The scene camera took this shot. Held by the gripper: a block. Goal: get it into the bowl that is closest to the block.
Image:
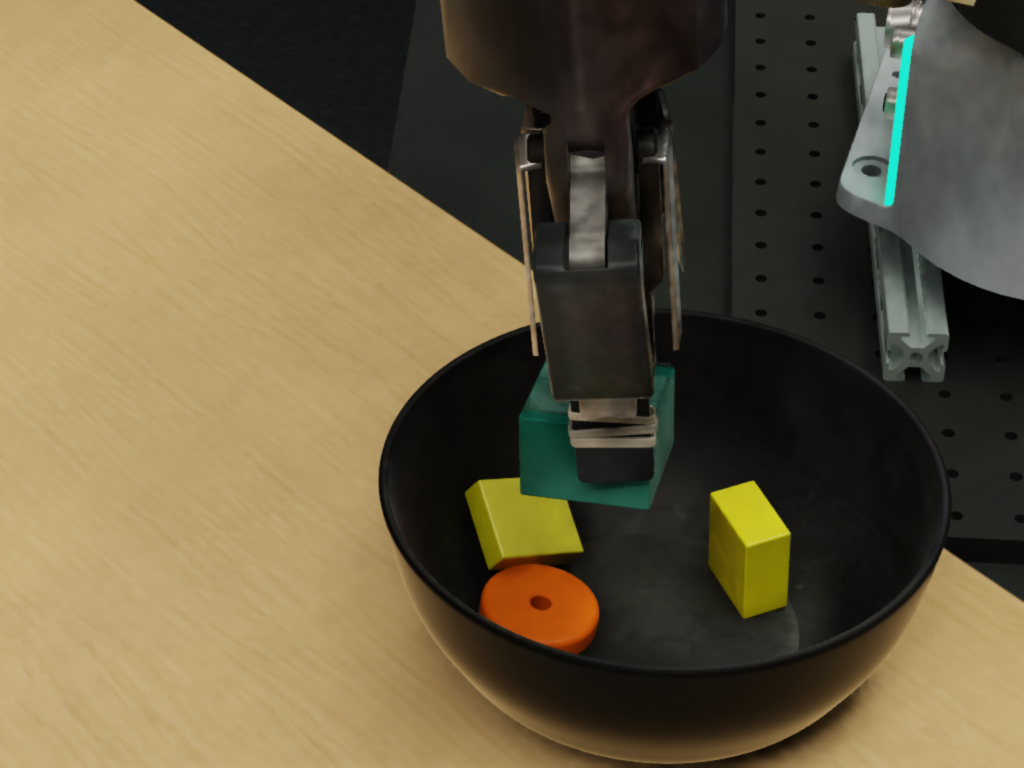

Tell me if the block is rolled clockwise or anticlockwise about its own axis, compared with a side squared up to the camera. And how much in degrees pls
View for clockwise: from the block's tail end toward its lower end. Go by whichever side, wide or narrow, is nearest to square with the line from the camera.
13 deg clockwise
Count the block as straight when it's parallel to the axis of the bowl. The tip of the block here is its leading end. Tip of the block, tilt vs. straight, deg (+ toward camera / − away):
6°
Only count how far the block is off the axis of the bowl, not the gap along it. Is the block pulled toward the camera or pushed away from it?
pulled
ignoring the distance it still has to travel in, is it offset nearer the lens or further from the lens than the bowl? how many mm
nearer the lens, 9.5 mm
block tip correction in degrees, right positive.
-2
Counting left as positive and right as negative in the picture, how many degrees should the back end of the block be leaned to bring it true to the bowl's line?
-2°
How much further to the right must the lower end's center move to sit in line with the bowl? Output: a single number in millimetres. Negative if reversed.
19.9
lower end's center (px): (597, 469)
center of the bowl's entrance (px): (664, 475)
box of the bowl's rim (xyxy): [389, 314, 941, 667]
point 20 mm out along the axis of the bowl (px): (667, 424)
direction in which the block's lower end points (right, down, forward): [0.02, 0.86, 0.52]
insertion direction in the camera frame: [-0.01, 0.79, 0.61]
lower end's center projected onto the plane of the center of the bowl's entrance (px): (596, 492)
